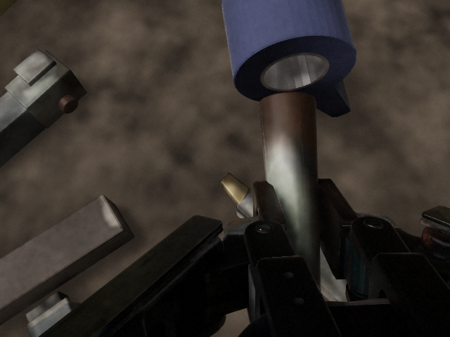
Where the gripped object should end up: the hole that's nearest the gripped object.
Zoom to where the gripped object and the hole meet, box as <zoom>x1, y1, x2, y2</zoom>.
<zoom>130, 20, 410, 300</zoom>
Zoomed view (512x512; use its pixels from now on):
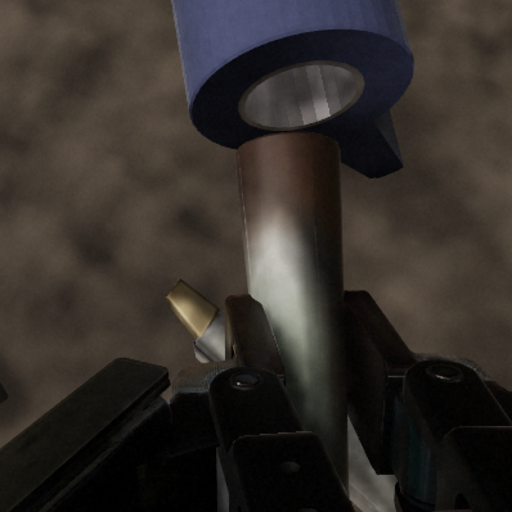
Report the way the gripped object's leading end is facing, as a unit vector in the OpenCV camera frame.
[-0.03, -0.97, 0.23]
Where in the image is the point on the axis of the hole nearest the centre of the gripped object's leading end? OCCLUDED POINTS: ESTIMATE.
(312, 151)
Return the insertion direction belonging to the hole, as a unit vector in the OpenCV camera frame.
[-0.13, -0.93, 0.33]
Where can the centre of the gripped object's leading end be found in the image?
(286, 151)
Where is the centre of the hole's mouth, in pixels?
(300, 98)
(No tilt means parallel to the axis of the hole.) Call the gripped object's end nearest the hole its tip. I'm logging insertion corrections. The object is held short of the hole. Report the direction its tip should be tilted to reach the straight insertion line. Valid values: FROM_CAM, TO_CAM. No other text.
FROM_CAM
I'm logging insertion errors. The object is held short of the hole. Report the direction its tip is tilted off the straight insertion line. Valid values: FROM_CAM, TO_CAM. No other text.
TO_CAM
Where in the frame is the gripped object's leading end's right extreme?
(340, 145)
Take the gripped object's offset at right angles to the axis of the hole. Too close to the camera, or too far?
Too close.
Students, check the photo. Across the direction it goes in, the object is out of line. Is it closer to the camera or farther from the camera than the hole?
Closer
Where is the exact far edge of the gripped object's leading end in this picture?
(291, 169)
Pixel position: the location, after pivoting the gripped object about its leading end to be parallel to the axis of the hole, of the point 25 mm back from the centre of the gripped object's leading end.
(308, 258)
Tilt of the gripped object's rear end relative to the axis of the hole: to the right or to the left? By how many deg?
7.2° left
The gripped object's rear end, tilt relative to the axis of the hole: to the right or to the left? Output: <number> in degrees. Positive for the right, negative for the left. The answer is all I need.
-7.2
